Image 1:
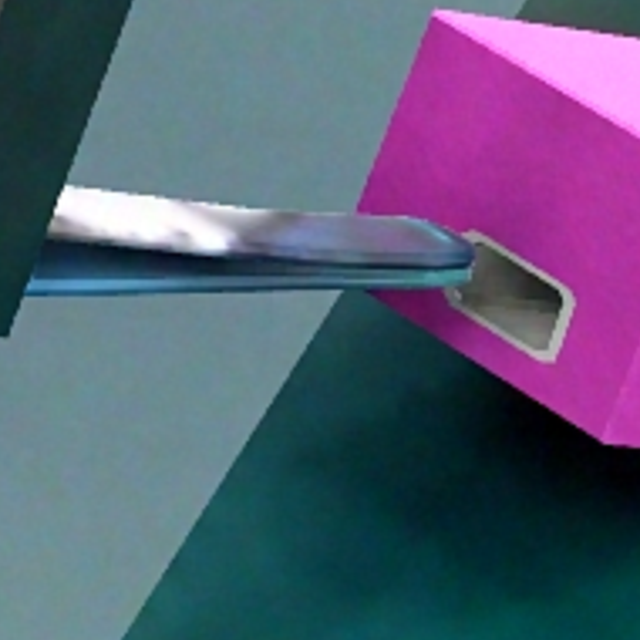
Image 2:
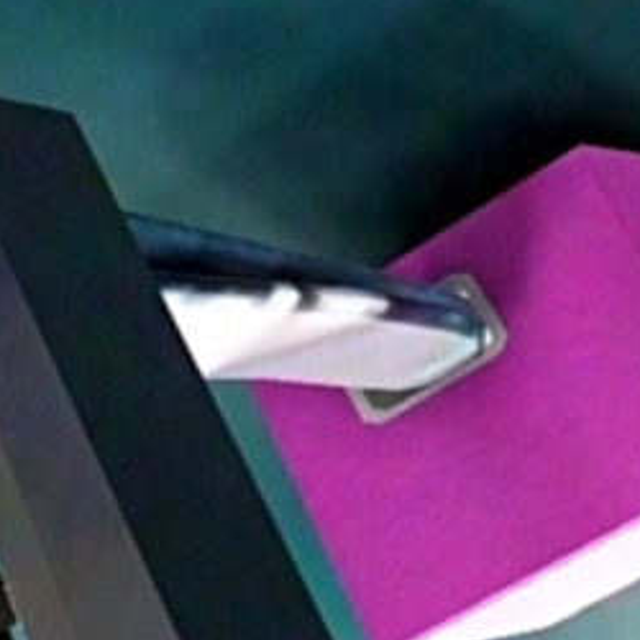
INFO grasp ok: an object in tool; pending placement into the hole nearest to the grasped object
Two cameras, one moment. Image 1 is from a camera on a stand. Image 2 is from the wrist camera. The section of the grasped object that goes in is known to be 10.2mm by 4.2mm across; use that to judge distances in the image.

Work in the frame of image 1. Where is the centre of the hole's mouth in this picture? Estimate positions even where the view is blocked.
[508, 296]
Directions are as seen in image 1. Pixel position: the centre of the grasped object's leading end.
[452, 251]
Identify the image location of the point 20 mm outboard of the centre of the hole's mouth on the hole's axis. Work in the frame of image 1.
[342, 279]
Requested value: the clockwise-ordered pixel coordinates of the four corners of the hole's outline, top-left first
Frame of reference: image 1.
[473, 236], [568, 295], [544, 356], [449, 296]
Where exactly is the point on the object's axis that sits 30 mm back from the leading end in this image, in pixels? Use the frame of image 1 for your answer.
[184, 242]
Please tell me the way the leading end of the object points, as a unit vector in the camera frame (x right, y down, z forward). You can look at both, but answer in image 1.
[0.69, 0.02, 0.72]
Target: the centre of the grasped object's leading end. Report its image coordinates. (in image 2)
[446, 347]
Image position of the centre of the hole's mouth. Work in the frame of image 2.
[417, 348]
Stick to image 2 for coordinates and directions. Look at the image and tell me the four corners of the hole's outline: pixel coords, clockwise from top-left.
[341, 351], [459, 277], [496, 346], [374, 418]
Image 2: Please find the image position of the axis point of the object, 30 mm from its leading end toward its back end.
[216, 315]
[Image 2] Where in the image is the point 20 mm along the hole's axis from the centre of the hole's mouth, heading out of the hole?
[277, 349]
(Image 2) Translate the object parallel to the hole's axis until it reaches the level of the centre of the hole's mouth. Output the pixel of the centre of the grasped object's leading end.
[471, 347]
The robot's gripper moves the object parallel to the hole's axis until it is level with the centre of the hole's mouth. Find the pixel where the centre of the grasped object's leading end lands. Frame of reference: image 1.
[484, 254]
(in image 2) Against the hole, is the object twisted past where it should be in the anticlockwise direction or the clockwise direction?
anticlockwise
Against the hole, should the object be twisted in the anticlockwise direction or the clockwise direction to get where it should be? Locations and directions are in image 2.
clockwise
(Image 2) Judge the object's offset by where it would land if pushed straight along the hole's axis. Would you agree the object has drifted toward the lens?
Yes
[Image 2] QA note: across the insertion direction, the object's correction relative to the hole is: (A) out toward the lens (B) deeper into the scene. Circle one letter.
B
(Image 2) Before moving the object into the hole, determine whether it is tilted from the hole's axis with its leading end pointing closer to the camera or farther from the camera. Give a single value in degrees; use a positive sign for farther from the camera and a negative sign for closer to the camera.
-0.6
